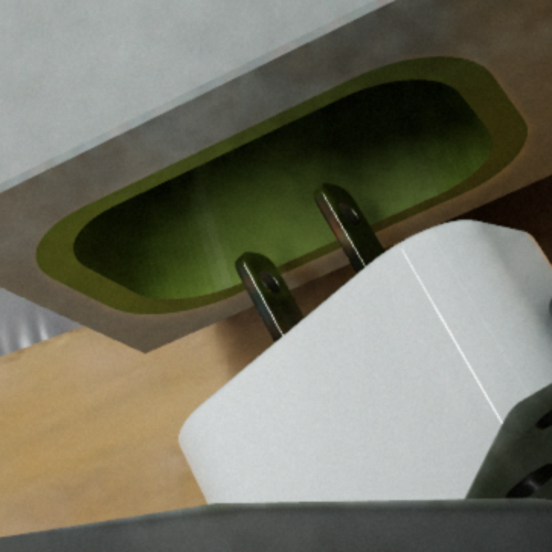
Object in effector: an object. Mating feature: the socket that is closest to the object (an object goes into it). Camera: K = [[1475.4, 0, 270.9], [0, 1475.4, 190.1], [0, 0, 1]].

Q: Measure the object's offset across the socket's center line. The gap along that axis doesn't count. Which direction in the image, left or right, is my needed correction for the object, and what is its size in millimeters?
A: Right, 0.6 mm
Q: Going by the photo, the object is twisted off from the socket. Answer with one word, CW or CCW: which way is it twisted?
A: CCW
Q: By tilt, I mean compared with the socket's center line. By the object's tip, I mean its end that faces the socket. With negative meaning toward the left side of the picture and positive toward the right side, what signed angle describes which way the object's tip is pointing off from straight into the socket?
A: -11°
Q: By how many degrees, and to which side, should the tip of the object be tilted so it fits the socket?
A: 11° to the right
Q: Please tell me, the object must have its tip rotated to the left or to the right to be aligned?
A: To the right.
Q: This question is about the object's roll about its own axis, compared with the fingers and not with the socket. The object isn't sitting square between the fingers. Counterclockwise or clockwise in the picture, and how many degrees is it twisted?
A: Counterclockwise, 17°
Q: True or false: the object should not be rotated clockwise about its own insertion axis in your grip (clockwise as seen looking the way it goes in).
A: False
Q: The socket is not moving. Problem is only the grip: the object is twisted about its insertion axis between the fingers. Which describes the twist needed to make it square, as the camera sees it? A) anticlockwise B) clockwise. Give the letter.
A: B
